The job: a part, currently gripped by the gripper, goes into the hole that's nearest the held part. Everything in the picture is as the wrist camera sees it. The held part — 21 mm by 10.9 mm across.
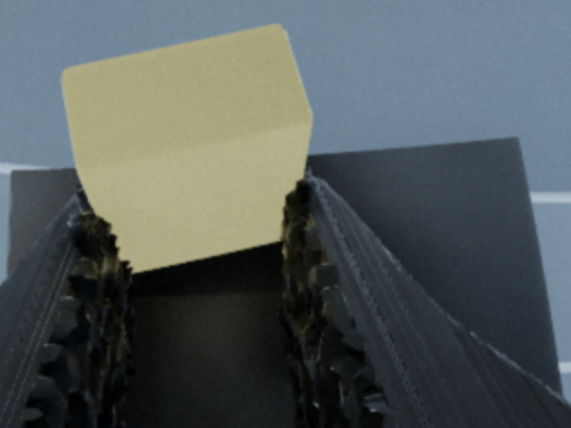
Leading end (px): (197, 217)
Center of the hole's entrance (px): (207, 243)
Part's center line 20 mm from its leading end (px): (189, 149)
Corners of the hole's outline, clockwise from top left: (113, 198), (297, 188), (305, 287), (113, 298)
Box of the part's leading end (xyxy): [102, 157, 295, 278]
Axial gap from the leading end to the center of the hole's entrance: 4.6 mm
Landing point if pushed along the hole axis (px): (199, 229)
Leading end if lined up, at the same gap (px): (205, 231)
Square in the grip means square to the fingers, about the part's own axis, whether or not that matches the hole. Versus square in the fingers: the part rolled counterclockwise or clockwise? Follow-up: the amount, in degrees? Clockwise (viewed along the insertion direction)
11° counterclockwise
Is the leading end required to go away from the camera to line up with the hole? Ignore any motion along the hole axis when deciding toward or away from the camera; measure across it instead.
No
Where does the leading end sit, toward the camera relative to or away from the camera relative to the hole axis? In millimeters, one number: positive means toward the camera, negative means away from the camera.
-2.0
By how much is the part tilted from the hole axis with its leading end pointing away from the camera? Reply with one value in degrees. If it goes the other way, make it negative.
-1
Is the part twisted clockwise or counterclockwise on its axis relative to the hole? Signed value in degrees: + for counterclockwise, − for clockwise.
10
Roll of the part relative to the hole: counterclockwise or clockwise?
Counterclockwise
